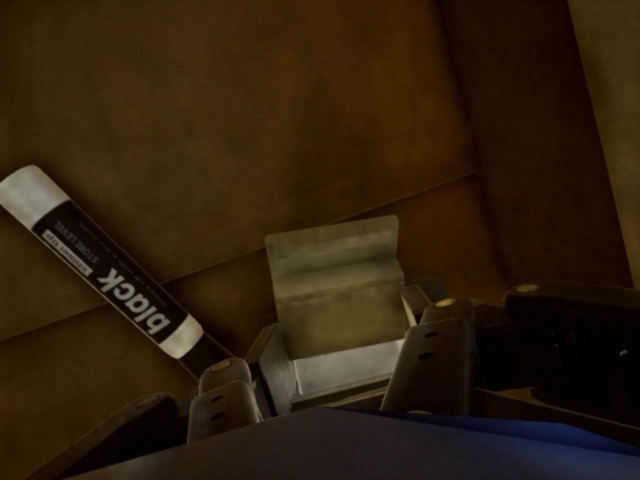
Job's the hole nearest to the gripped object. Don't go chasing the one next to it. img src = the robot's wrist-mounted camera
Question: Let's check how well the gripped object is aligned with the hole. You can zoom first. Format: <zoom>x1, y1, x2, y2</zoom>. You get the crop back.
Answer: <zoom>230, 210, 470, 450</zoom>
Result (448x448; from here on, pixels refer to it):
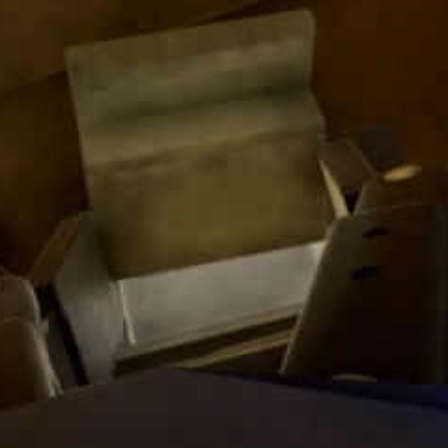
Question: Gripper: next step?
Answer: Swing the gripped object's tail end 13° nearer to the camera, pivoting on its leading end. Shift the gripped object 4.2 mm to the right and 5.5 mm nearer to the camera. Then guide it straight in.
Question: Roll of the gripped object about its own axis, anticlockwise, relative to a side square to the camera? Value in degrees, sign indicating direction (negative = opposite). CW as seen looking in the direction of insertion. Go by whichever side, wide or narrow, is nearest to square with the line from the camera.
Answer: 11
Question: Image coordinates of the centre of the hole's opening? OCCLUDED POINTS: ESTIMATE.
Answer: [228, 267]
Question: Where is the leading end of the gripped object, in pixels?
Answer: [206, 222]
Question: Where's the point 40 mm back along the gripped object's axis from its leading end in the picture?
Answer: [201, 73]
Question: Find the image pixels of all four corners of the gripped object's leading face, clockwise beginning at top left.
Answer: [92, 203], [297, 166], [328, 243], [104, 286]
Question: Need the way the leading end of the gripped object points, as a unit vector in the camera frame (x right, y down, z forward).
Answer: [0.05, 0.75, 0.66]
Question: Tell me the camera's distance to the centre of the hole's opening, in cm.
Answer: 17.0 cm
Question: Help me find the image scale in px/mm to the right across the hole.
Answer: 5.0
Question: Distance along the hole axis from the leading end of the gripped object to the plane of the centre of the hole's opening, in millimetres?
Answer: 9.3 mm
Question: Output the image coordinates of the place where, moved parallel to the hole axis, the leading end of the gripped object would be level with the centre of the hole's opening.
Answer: [207, 241]
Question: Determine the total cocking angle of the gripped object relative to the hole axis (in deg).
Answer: 13°
